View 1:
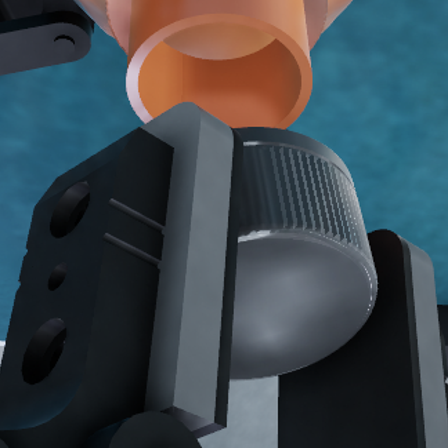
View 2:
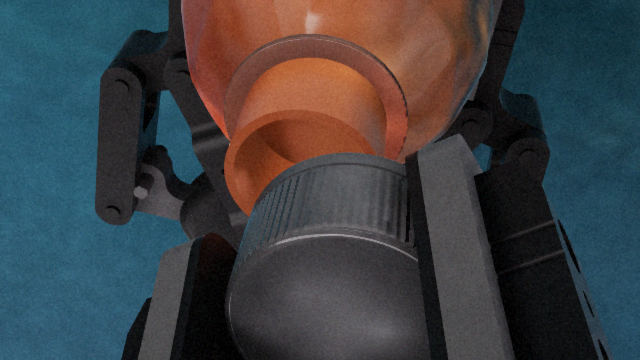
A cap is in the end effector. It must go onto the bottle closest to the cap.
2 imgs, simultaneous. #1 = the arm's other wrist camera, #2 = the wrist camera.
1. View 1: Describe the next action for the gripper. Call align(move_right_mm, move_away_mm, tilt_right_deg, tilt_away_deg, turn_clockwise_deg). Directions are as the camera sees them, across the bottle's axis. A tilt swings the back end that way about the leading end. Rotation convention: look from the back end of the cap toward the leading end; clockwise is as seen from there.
align(-2.3, -8.7, -5, 1, 0)
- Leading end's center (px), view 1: (242, 208)
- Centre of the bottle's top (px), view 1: (220, 85)
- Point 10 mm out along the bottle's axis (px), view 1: (222, 138)
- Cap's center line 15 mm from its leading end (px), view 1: (256, 299)
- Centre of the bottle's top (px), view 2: (302, 178)
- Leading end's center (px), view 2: (353, 244)
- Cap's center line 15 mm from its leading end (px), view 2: (343, 316)
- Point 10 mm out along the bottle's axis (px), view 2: (294, 218)
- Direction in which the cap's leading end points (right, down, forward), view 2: [0.11, -0.53, 0.84]
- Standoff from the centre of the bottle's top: 15 mm
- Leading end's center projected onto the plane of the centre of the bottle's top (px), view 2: (359, 182)
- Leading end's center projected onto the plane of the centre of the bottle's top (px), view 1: (238, 130)
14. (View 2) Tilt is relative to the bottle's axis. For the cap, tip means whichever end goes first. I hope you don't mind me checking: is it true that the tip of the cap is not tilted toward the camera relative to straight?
Yes
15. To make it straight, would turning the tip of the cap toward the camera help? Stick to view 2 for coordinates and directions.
Yes
